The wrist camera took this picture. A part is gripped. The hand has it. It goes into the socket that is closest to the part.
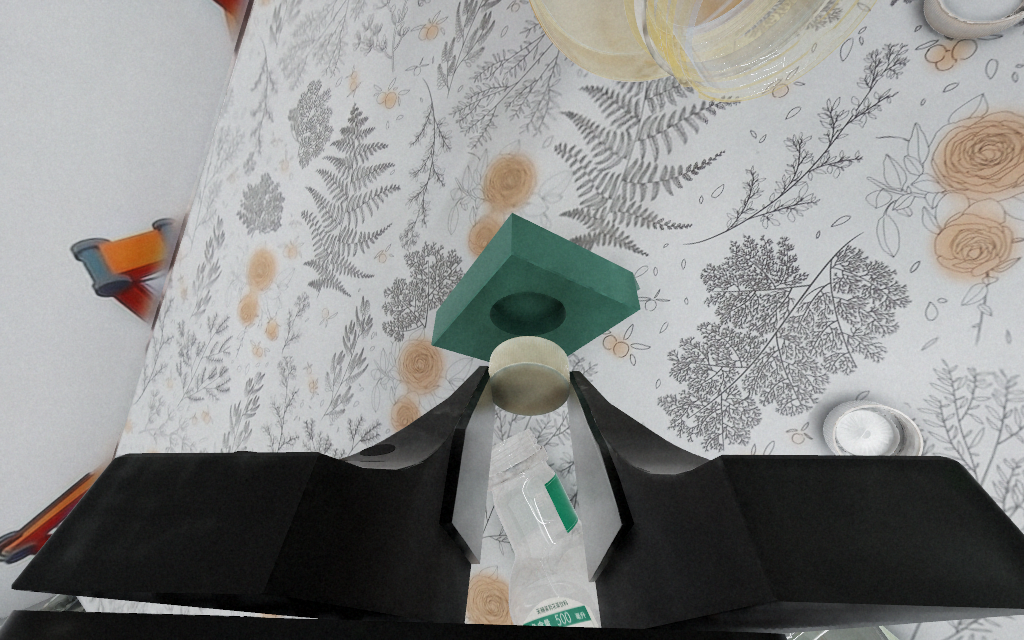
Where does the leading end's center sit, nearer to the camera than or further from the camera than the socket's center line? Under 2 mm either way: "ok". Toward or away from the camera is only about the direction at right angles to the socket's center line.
Further
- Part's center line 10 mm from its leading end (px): [528, 384]
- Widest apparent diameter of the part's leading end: 79 px
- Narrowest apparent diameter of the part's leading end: 54 px
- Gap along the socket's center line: 2.01 cm
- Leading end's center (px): [528, 364]
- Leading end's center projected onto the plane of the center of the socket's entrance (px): [528, 321]
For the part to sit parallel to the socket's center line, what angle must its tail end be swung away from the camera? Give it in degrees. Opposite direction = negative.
+16
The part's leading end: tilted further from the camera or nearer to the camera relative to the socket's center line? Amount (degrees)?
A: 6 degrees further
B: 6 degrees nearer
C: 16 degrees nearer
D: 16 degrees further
D
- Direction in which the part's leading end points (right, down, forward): [0.05, -0.65, 0.76]
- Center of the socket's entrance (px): [527, 315]
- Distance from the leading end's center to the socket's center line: 0.42 cm
